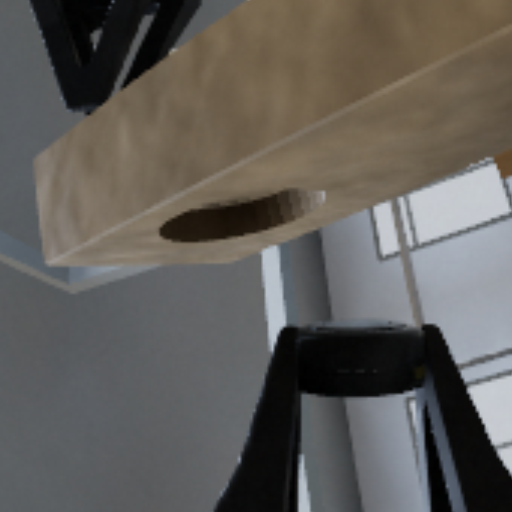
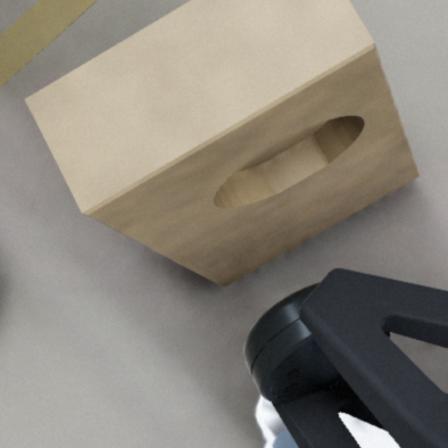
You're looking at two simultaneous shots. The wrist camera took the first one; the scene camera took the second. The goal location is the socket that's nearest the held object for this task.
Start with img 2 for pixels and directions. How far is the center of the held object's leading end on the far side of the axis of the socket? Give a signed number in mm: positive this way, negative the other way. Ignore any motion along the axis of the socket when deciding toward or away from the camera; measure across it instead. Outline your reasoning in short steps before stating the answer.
Img 2: leading end at (299, 312), socket at (289, 163)
Img 1: leading end at (356, 322), socket at (243, 217)
Let g be the gap along the axis, d the offset away from img 2's camera, and s the offset to the right in img 2
s ≈ -13.1 mm
In img 2 it looks 27.9 mm out along the axis: 0.97 g + 0.26 d + 0.01 s = 27.9
In img 1 it looks 17.3 mm across the axis (right is positive): 0.8 d - 0.6 s = 17.3
Solving: g = 25.7 mm, d = 11.8 mm
=> +11.8
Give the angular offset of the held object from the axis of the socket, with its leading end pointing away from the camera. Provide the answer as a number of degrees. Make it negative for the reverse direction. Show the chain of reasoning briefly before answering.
If it were straight, the held object would be seen about 81° from end-on
It's seen about 65° from end-on
Its rear end leans 81 - 65 = 16° closer to the camera, so its leading end points farther from the camera
=> +16
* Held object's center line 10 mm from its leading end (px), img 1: (357, 370)
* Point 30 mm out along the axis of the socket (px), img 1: (279, 363)
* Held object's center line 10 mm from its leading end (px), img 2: (321, 352)
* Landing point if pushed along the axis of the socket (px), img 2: (241, 206)
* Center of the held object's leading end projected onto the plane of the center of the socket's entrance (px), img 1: (324, 203)
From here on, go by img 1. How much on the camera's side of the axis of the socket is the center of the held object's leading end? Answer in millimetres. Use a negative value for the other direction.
-4.5
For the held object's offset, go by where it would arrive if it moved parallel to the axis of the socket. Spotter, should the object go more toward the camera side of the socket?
Yes
